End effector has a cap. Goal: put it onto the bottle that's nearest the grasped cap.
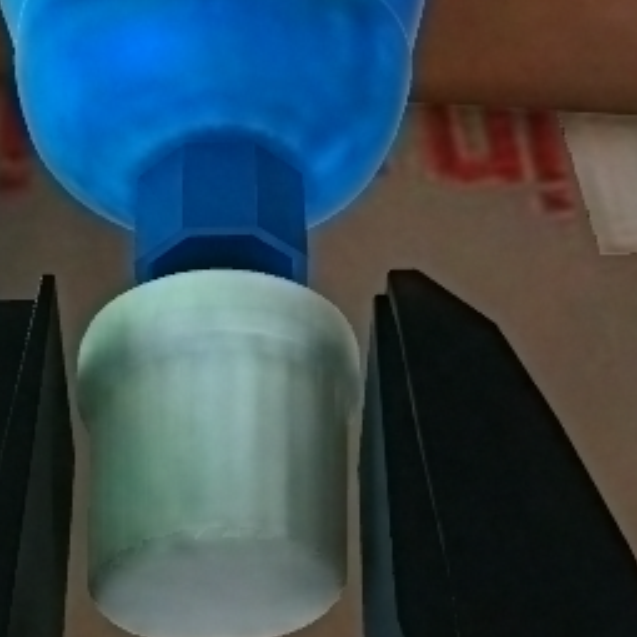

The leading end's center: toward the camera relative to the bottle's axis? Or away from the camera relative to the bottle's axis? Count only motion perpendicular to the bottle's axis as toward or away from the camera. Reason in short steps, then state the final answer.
Leading end at (220,352), bottle at (222,281)
Gap along the axis ≈ 17.8 mm
Pushed straight on, it lands at (220,209)
Its miss has a component of 72.0 px toward the camera
Scale that way ≈ 5.77 px/mm
Offset = 72.0 / 5.77 = 12.5 mm
=> Toward

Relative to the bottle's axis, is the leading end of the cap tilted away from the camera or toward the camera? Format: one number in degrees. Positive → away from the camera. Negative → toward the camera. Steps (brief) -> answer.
If it were straight, the cap would be seen about 56° from end-on
It's seen about 54° from end-on
Its back end leans 56 - 54 = 2° toward the camera, so its leading end points away from the camera
=> 2
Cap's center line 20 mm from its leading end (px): (220,551)
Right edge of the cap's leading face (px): (356,349)
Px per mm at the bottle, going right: 8.9
